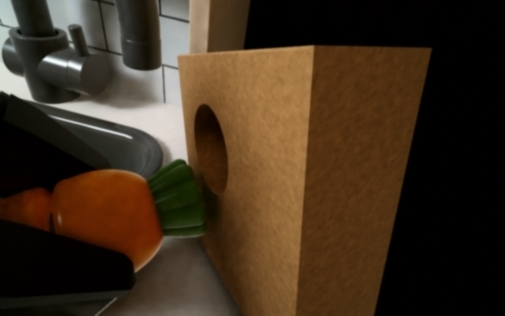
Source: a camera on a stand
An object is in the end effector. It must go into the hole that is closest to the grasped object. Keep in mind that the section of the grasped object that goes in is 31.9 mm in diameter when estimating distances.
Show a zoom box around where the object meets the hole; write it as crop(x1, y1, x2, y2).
crop(10, 16, 310, 316)
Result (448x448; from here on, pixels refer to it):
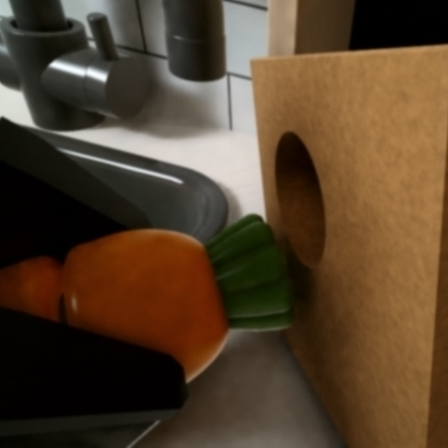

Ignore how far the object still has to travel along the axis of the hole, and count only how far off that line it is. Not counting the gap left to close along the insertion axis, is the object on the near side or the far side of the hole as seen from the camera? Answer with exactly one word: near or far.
far

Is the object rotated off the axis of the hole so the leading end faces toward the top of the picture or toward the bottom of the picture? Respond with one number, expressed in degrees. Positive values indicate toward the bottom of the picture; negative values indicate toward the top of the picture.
-4

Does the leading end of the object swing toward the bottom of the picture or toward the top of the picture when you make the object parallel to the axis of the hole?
Down

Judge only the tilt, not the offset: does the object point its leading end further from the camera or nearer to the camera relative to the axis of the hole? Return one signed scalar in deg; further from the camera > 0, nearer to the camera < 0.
-2

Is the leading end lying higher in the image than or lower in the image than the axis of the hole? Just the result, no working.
Lower

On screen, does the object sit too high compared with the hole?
No

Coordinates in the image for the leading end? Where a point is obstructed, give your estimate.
(285, 264)

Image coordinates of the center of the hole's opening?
(297, 201)

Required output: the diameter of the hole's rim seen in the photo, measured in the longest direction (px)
138 px

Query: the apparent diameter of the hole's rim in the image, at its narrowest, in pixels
44 px

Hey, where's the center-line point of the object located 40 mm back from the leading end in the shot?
(117, 320)

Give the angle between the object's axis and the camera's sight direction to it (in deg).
77°

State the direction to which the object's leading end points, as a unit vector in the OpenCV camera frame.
[0.87, -0.26, 0.43]

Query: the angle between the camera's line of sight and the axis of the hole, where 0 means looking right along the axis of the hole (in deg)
72°

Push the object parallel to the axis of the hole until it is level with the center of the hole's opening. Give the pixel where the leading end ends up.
(292, 262)
